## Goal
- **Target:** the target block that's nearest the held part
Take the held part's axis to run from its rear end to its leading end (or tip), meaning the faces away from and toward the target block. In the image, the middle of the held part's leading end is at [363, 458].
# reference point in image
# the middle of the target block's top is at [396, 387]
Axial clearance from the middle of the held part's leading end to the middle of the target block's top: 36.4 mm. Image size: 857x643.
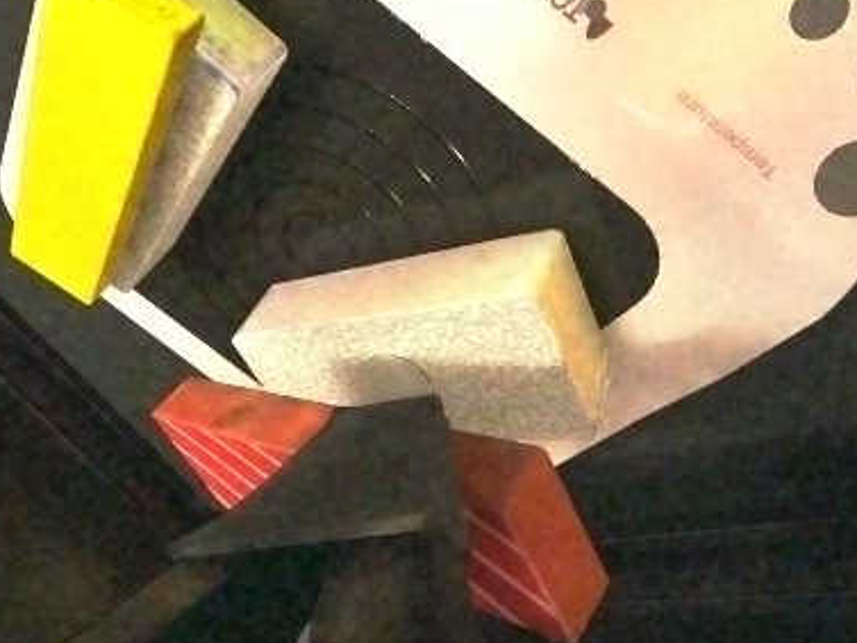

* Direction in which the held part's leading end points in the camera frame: [0.59, -0.63, 0.49]
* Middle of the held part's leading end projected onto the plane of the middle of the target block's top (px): [438, 310]
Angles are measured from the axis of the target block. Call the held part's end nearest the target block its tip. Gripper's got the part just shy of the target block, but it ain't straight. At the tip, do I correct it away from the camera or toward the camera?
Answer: Away
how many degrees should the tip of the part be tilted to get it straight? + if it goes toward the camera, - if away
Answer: -10°
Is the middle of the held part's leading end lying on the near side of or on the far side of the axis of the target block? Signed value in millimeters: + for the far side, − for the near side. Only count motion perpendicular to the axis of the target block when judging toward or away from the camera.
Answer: -25
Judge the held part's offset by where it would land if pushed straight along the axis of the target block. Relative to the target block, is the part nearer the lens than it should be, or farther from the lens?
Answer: Nearer
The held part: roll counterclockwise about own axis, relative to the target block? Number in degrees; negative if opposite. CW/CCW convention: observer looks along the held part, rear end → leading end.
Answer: 0
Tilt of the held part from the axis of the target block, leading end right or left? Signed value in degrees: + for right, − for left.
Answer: 11
